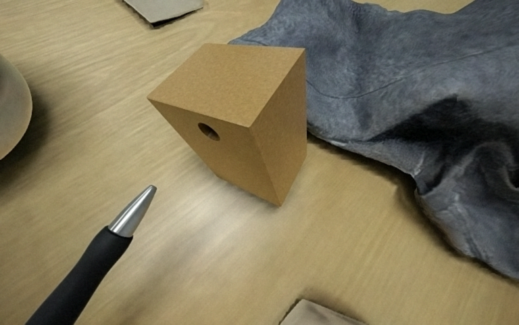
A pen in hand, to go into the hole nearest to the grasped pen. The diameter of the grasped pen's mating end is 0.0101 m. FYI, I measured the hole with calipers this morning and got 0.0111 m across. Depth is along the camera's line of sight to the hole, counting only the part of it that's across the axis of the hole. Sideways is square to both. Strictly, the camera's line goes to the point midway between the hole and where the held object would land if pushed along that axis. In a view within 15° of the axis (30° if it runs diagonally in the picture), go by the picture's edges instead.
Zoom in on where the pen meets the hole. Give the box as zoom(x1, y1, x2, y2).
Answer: zoom(50, 70, 270, 290)
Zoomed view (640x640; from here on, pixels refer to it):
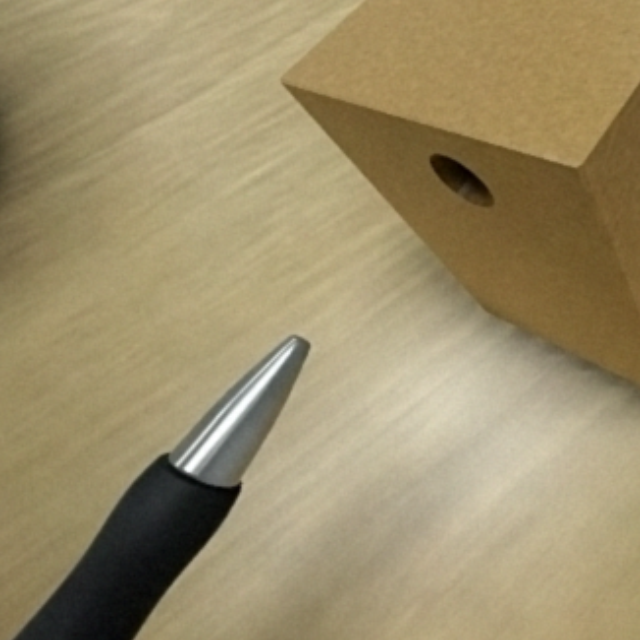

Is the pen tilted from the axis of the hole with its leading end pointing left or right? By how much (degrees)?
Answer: Left, 3°

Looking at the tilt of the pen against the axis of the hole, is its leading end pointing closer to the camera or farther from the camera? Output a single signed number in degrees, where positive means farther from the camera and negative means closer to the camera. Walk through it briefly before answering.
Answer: Leading end at [302, 338]
30 mm back along its center line: [121, 580]
If it were straight, that would be at [99, 581]
The difference has a component of 9.0 px farther from the camera
At about 4.93 px/mm, that's 9.0 / 4.93 = 1.8 mm
Its tail end leans asin(1.8 / 30) = 3° that way, so its leading end points closer to the camera
Answer: -3

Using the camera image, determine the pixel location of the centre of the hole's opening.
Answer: [461, 182]

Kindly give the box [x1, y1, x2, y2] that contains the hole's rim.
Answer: [429, 154, 494, 207]

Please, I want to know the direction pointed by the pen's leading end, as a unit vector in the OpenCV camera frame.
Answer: [0.48, -0.83, 0.30]

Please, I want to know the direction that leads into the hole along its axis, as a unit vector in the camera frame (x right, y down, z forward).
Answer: [0.49, -0.79, 0.37]

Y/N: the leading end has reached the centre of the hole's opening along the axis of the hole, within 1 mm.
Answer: No

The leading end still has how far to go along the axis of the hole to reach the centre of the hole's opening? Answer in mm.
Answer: 29.3 mm

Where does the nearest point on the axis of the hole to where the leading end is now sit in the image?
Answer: [324, 352]

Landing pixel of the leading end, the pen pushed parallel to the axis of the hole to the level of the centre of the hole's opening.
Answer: [444, 169]

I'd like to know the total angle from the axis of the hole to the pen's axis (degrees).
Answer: 5°
